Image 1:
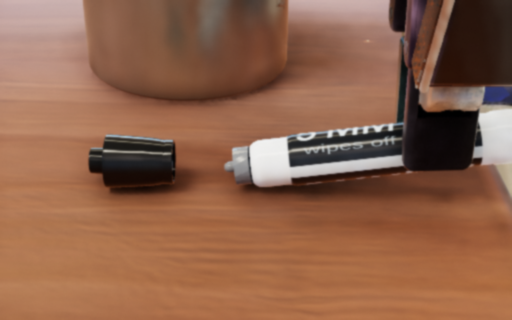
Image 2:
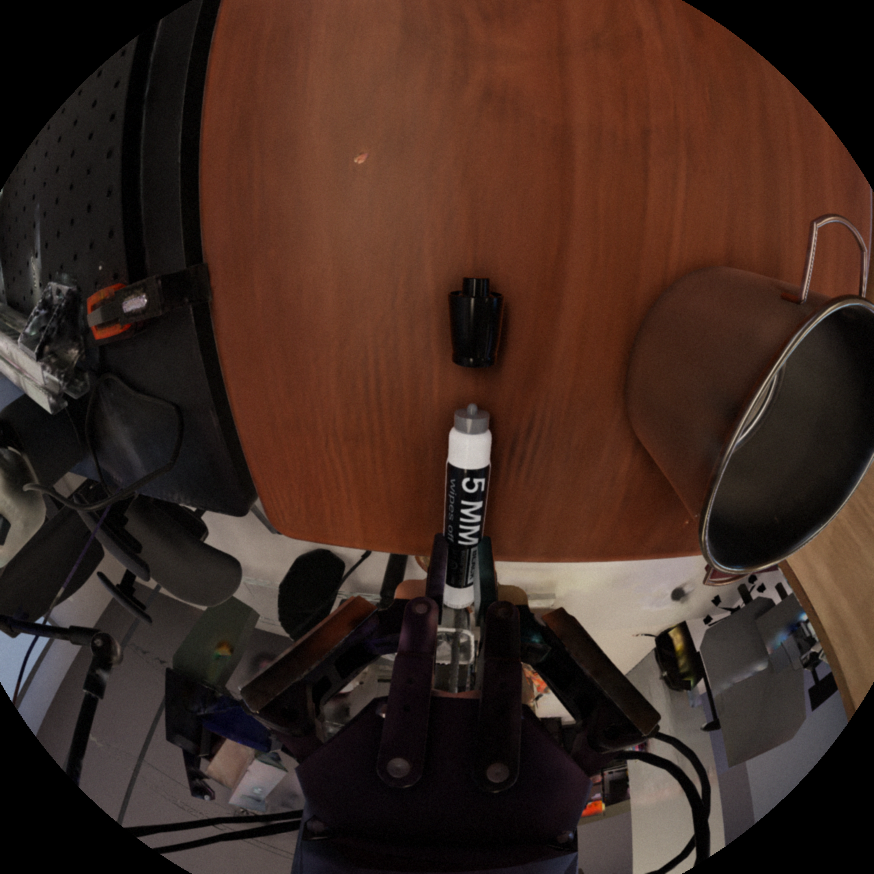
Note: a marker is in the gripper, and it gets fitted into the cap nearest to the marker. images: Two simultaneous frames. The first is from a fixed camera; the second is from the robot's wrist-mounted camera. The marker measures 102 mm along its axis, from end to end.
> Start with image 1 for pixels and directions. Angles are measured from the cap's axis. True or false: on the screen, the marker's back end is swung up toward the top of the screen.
True

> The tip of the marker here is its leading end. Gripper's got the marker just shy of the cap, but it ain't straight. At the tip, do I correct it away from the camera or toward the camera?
Toward

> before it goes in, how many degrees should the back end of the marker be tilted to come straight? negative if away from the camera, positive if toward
-6°

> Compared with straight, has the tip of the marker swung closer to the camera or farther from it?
farther

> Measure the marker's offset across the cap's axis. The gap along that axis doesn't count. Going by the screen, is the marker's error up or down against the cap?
The error is down on the screen.

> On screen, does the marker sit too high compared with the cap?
No

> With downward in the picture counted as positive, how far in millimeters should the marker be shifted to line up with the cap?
-1.7 mm

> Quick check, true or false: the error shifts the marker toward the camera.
False
